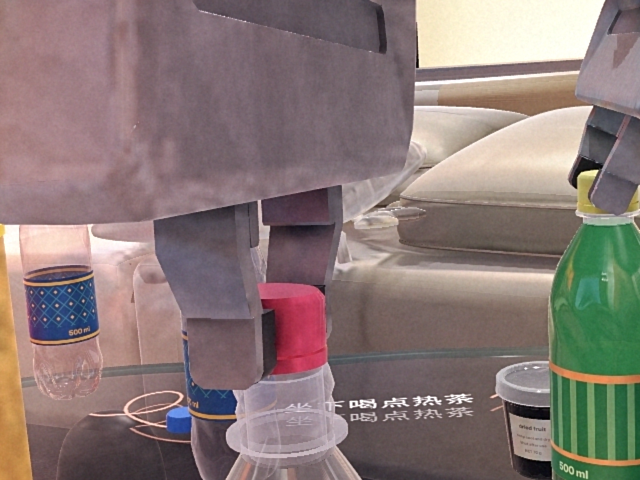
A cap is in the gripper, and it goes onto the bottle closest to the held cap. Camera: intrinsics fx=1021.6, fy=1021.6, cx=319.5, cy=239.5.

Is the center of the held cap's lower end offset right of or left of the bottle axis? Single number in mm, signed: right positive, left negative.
-3.2
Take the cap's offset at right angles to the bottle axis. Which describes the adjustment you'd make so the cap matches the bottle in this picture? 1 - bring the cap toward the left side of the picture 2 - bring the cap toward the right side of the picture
2
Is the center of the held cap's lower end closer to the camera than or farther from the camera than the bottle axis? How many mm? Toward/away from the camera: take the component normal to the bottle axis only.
3.1 mm farther
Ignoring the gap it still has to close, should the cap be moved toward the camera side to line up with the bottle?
Yes
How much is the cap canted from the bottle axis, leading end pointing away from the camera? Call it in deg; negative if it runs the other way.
-4
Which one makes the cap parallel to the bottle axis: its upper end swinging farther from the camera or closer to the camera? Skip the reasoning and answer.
Closer
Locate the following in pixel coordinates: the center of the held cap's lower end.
[270, 361]
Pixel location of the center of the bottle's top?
[282, 368]
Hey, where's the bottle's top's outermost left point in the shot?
[234, 372]
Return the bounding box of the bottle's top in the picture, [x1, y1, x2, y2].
[235, 354, 329, 383]
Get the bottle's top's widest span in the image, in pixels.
94
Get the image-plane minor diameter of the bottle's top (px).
28
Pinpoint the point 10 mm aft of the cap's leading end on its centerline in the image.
[269, 324]
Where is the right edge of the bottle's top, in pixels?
[330, 364]
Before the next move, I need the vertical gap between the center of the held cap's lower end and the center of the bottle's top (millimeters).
1.4
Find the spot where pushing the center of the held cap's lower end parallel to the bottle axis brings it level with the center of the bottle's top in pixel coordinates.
[270, 366]
